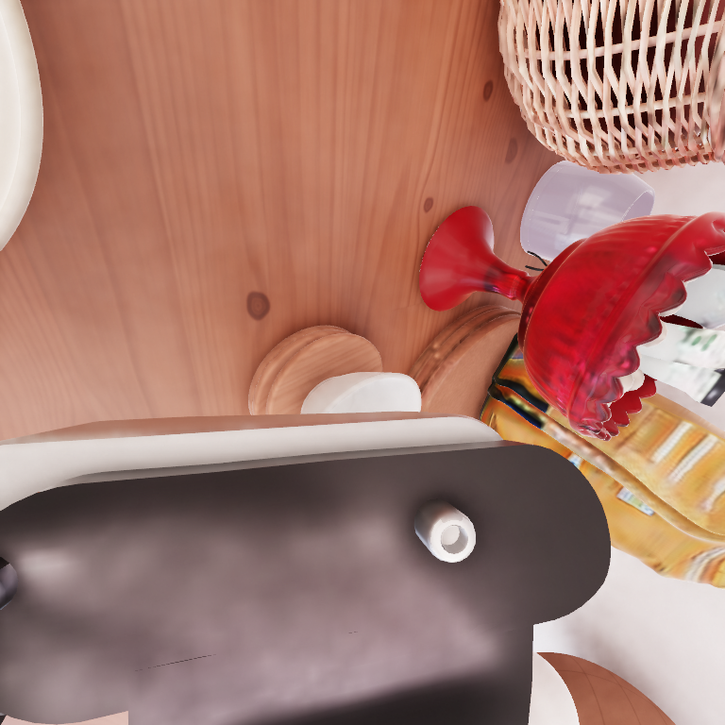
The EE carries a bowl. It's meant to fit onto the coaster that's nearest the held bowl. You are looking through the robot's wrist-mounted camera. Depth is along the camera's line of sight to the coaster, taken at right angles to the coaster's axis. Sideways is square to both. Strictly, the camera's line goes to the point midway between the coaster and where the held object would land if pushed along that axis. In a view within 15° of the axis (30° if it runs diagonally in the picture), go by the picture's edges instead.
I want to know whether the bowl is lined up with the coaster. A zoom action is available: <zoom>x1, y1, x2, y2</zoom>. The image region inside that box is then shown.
<zoom>190, 270, 410, 490</zoom>
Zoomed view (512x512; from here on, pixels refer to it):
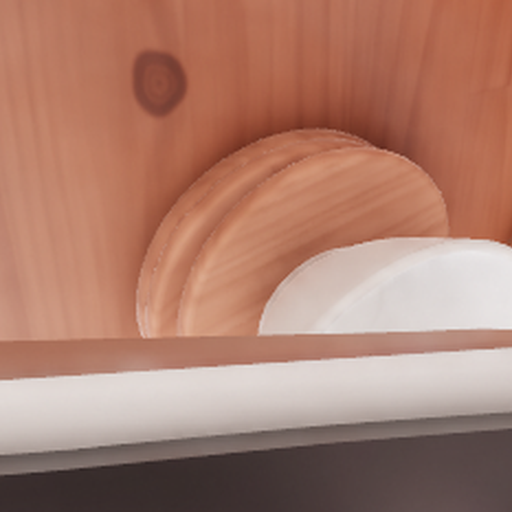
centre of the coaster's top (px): (330, 294)
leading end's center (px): (323, 310)
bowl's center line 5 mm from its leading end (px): (333, 320)
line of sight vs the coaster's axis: 49 degrees
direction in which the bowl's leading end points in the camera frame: [-0.60, -0.49, 0.64]
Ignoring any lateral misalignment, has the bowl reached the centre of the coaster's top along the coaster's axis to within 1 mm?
no
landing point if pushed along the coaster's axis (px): (308, 294)
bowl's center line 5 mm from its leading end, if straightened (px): (333, 320)
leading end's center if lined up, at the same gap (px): (346, 310)
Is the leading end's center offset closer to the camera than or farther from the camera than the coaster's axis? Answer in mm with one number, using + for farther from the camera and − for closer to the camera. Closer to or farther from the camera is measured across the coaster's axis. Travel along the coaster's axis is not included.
-6.9
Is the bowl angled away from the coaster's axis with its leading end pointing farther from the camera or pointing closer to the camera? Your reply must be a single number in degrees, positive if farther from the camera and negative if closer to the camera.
-1
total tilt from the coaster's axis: 1 degree
